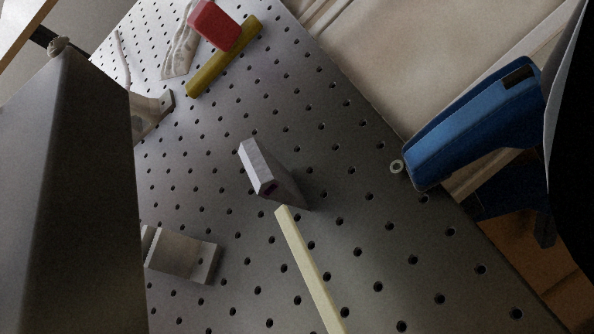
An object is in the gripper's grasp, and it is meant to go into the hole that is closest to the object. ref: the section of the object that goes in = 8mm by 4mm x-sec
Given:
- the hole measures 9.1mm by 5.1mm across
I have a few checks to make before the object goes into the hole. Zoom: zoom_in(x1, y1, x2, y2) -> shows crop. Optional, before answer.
zoom_in(220, 160, 320, 260)
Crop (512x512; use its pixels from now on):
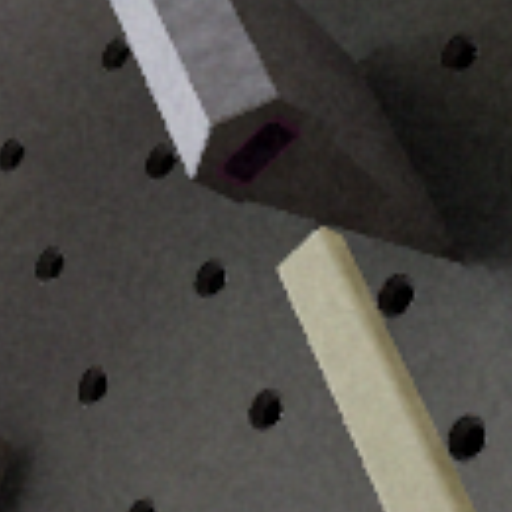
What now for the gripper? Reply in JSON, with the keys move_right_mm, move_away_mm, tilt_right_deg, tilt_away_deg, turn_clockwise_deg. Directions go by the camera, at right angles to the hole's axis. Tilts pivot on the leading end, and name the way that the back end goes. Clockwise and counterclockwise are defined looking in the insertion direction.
{"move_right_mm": -0.2, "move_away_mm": 5.2, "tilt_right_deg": 1, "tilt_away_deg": 1, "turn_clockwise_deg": 1}
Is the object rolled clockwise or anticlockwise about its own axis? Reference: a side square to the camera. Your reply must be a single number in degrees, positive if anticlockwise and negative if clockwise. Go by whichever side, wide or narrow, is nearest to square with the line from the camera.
+27
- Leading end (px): (308, 250)
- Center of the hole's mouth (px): (258, 152)
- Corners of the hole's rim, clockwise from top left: (219, 169), (271, 119), (298, 134), (246, 183)
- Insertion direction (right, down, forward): [-0.37, -0.64, 0.68]
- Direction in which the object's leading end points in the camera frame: [-0.35, -0.63, 0.69]
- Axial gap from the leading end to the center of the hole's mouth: 21.2 mm
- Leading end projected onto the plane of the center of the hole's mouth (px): (247, 124)
